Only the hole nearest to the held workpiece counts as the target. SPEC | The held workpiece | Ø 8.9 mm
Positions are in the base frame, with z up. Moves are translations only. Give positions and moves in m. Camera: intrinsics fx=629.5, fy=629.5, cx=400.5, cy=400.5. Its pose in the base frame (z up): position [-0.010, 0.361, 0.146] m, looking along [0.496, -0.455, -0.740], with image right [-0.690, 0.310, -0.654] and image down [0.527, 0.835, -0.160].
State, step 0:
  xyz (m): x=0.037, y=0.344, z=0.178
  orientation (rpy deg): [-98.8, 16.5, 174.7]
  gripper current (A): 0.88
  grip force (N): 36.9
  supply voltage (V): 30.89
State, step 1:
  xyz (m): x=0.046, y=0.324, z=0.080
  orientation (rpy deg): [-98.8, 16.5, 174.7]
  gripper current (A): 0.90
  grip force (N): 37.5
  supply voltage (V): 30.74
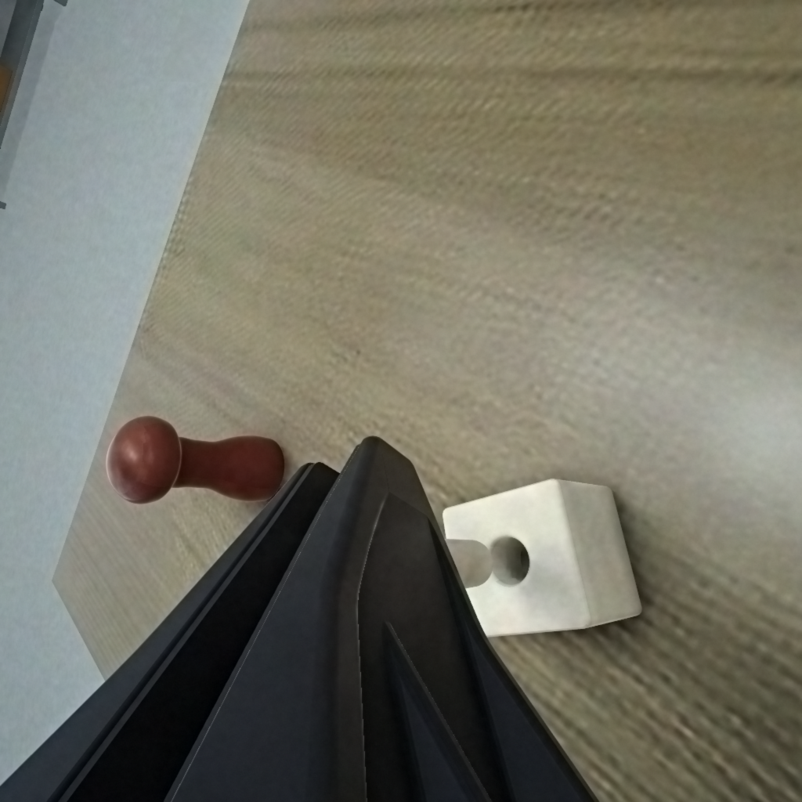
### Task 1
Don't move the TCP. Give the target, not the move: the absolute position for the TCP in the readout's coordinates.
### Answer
x=0.046, y=0.324, z=0.080
